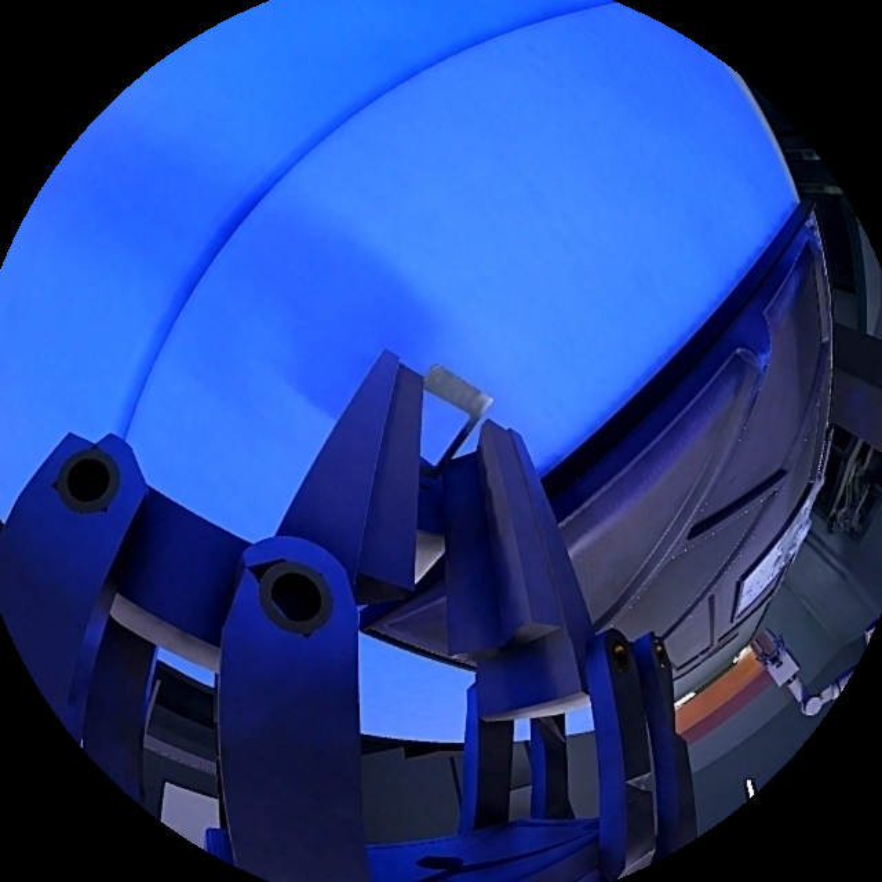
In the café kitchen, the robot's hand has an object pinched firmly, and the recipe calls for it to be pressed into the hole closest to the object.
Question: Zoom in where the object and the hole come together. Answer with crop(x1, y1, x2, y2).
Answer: crop(350, 330, 540, 520)
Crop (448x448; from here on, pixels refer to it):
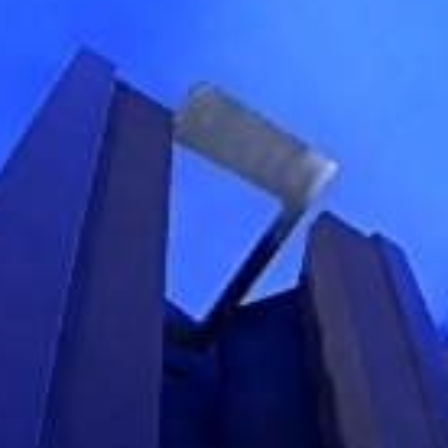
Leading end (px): (161, 339)
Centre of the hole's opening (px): (133, 351)
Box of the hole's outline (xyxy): [80, 321, 185, 381]
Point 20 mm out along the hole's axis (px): (226, 217)
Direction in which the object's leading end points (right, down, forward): [-0.56, 0.80, 0.24]
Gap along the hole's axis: 2.3 mm
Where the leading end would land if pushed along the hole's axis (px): (152, 353)
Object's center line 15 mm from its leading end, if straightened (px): (230, 241)

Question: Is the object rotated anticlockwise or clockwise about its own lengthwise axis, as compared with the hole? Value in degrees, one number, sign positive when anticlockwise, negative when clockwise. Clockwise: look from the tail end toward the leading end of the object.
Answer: 18

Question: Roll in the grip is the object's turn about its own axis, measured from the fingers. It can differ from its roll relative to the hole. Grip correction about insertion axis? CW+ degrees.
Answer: +18°

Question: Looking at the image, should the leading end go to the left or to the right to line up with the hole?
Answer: Left
